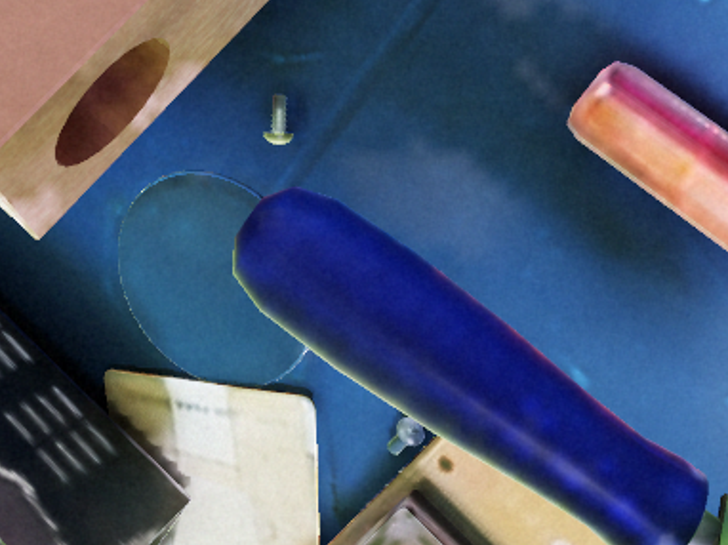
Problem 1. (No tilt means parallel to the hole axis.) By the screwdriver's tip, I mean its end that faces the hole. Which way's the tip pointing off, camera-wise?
Toward the camera.

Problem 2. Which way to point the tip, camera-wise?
Away from the camera.

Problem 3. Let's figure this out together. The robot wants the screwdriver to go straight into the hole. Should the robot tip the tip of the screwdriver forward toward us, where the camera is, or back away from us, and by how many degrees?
Back away from us, 8 degrees.

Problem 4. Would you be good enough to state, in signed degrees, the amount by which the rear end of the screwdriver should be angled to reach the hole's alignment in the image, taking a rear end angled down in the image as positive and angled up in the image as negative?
+5°

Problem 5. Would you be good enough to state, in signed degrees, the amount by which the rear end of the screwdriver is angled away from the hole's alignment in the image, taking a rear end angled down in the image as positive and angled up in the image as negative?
-5°
